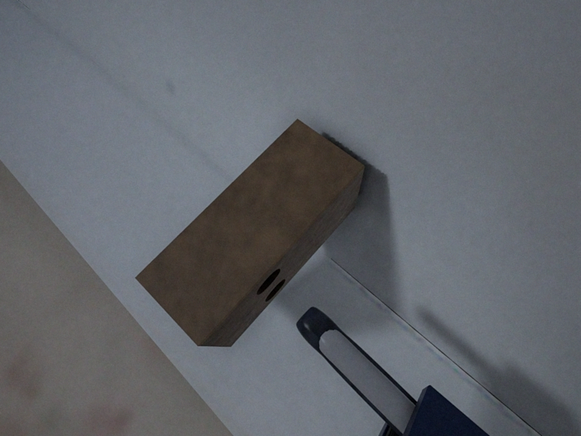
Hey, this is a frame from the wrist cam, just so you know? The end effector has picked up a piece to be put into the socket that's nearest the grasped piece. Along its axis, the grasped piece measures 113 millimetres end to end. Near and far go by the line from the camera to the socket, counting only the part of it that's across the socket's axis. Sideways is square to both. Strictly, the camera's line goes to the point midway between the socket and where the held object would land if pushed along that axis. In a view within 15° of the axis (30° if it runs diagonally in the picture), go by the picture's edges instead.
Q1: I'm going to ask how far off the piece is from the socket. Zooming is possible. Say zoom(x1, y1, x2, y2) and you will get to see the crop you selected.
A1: zoom(230, 260, 390, 420)
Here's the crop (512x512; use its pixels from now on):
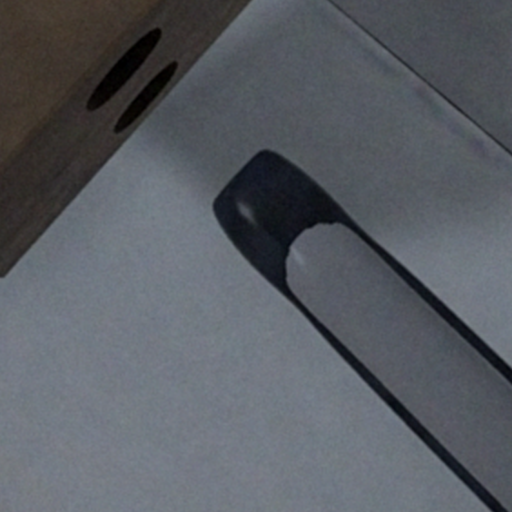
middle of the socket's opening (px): (124, 69)
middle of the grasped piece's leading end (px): (238, 176)
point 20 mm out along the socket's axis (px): (265, 199)
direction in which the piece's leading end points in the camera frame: [-0.71, -0.62, 0.33]
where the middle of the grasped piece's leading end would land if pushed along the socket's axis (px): (123, 71)
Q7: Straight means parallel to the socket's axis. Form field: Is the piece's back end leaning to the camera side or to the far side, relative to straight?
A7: The back end leans 1.7° to the camera side.
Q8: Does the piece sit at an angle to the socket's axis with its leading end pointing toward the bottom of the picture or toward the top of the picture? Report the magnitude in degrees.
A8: up, 2.2°
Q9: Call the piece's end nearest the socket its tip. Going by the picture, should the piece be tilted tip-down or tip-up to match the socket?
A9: tip-down
